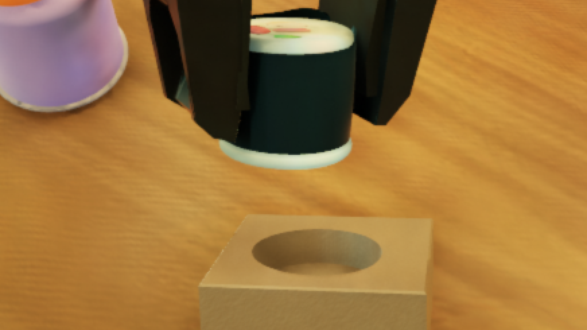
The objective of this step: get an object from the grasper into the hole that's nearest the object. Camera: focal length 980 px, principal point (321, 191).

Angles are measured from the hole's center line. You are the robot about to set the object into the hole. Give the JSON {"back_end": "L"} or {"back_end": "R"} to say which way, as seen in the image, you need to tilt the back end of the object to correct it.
{"back_end": "L"}
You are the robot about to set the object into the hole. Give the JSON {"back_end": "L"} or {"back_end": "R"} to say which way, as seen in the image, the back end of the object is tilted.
{"back_end": "R"}
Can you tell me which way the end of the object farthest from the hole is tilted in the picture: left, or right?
Right
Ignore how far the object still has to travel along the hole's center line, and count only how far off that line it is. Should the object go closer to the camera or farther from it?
Farther
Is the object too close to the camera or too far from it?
Too close
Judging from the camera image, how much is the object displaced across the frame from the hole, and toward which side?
7 mm toward the left
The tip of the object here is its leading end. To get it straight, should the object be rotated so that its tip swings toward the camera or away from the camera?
Toward the camera
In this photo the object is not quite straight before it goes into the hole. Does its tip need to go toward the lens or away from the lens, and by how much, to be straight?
Toward the lens, 3°
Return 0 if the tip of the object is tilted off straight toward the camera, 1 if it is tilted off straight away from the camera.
1
